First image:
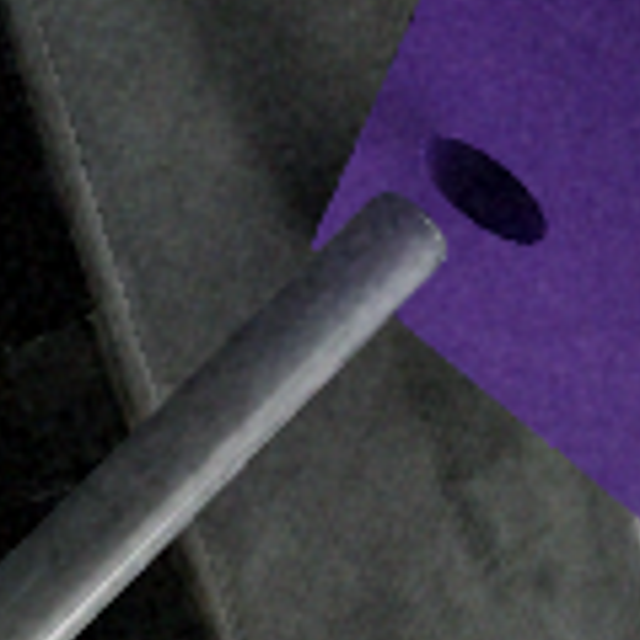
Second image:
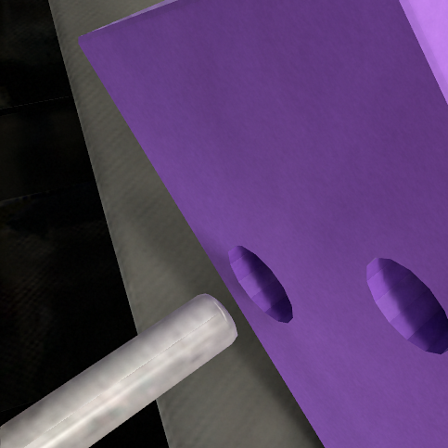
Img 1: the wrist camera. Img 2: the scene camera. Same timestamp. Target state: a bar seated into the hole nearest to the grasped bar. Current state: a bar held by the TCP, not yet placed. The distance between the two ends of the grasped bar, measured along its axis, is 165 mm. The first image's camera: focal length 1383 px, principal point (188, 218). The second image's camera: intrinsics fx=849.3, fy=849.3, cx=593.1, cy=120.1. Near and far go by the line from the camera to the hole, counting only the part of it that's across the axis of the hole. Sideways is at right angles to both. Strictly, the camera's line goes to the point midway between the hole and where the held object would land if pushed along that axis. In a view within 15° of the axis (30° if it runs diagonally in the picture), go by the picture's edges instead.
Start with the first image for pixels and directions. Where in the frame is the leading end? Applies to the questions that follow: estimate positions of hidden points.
(416, 220)
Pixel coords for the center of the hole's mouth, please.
(481, 191)
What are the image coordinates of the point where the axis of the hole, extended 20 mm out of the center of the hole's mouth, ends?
(351, 342)
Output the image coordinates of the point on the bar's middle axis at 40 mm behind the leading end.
(120, 516)
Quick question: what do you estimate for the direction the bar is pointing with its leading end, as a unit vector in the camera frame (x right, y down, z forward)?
[0.70, -0.66, 0.26]
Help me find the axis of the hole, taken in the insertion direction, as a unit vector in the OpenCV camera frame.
[0.66, -0.71, 0.26]
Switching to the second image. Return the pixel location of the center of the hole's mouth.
(260, 284)
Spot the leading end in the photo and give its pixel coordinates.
(223, 313)
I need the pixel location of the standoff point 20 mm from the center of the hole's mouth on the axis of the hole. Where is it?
(142, 370)
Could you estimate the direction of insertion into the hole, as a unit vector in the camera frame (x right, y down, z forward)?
[0.57, -0.48, 0.67]
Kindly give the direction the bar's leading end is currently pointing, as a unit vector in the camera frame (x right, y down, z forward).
[0.62, -0.46, 0.63]
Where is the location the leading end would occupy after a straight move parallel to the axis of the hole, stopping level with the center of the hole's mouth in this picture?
(255, 290)
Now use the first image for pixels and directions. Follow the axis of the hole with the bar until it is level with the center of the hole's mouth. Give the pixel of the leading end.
(454, 176)
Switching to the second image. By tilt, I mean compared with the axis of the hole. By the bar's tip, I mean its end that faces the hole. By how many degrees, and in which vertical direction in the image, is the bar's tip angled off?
2° down
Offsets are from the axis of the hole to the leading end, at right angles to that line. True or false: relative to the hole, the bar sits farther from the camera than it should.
True
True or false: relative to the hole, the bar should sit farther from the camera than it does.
False
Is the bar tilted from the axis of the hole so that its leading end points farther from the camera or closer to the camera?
closer
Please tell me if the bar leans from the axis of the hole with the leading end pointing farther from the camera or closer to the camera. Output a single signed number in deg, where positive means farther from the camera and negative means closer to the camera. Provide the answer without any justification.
-3
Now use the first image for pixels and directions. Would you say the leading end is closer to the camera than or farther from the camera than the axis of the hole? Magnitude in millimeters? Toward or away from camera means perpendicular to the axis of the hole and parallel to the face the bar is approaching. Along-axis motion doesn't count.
farther, 1.5 mm
